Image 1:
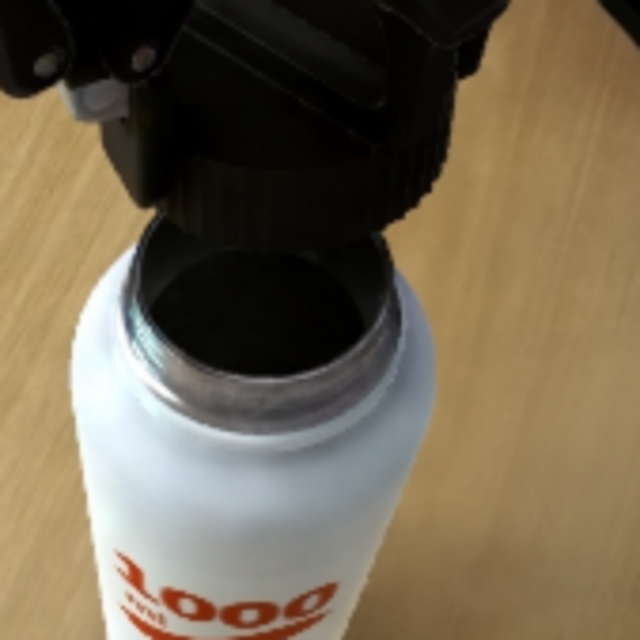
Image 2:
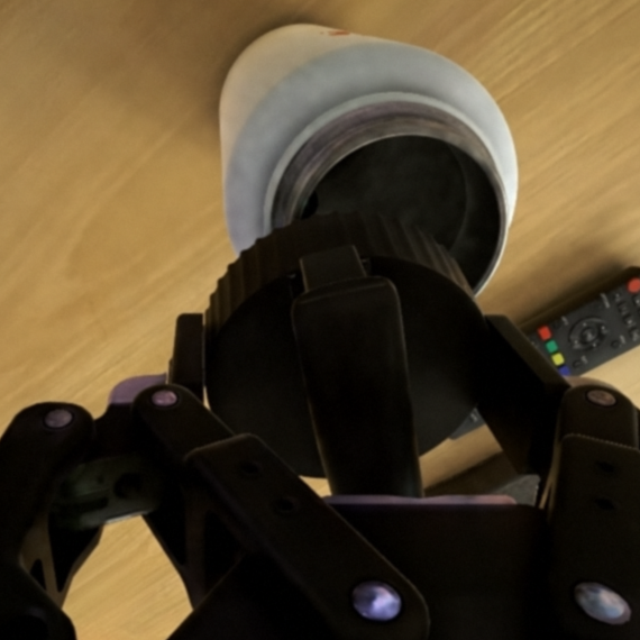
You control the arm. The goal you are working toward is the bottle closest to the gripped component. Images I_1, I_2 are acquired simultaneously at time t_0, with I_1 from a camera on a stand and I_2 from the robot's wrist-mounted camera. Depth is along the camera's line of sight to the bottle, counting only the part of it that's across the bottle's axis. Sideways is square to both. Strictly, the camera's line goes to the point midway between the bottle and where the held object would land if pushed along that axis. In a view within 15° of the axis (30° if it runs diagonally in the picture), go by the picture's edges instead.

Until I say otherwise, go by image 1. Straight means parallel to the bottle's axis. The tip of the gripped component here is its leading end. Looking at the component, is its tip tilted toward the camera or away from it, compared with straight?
toward
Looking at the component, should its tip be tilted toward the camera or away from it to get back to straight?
away
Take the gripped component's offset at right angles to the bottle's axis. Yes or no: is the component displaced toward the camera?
No
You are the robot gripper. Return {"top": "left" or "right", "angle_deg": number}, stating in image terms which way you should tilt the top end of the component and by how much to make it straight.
{"top": "right", "angle_deg": 5}
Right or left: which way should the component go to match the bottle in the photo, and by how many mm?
Left, 2.0 mm
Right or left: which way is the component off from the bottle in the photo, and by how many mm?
Right, 2.0 mm
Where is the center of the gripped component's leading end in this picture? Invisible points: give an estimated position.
x=287, y=143
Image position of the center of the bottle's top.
x=262, y=272
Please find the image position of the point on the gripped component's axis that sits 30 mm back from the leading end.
x=288, y=20
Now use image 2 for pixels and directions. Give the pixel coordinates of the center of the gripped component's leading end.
x=334, y=330
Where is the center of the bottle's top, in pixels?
x=398, y=239
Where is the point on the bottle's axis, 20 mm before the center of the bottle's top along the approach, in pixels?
x=420, y=266
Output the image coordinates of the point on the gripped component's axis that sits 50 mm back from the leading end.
x=371, y=475
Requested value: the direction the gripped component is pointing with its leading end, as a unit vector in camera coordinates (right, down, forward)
[-0.02, -0.59, 0.80]
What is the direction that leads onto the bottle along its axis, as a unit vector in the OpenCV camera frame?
[-0.02, -0.46, 0.89]
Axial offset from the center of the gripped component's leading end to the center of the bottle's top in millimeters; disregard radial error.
10.4 mm
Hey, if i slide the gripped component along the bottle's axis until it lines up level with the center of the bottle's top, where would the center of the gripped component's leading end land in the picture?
x=328, y=313
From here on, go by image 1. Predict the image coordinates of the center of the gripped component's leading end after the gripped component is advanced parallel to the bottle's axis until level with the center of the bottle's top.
x=283, y=175
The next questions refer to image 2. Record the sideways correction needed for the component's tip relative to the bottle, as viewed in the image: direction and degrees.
Left, 5°
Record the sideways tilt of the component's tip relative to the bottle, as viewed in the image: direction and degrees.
Right, 5°
